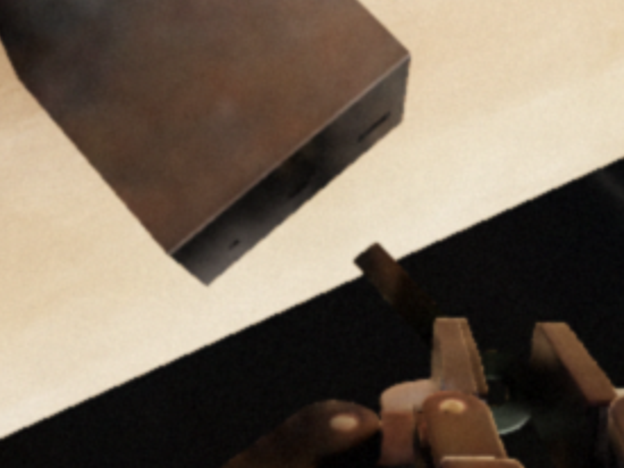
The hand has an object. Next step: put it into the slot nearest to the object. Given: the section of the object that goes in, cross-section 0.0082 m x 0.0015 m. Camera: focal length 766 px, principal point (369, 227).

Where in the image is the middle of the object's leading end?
(363, 249)
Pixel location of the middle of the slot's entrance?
(305, 184)
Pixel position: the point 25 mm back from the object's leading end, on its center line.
(435, 326)
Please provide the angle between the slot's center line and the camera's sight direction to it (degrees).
74
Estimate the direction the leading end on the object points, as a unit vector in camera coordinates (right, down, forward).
[-0.66, -0.71, 0.24]
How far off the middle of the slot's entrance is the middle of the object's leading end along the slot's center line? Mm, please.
19.9 mm
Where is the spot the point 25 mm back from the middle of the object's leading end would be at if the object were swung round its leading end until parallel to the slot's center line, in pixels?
(434, 327)
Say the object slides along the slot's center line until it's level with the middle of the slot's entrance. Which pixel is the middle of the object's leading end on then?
(309, 190)
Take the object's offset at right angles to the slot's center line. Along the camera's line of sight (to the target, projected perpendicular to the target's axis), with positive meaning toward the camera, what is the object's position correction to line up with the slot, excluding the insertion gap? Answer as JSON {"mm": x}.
{"mm": 6.7}
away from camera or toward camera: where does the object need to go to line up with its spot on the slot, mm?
toward camera, 6.7 mm
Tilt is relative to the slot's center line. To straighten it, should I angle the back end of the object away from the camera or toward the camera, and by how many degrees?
Away from the camera, 4 degrees
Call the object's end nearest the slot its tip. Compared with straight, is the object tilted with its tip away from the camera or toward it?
It's tilted with its tip away from the camera.
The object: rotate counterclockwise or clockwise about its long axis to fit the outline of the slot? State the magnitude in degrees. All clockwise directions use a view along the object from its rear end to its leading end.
Can't tell exactly from this view: probably between 1 degree counterclockwise and 33 degrees counterclockwise. A closer look or another angle would help.
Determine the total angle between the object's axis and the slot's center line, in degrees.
4
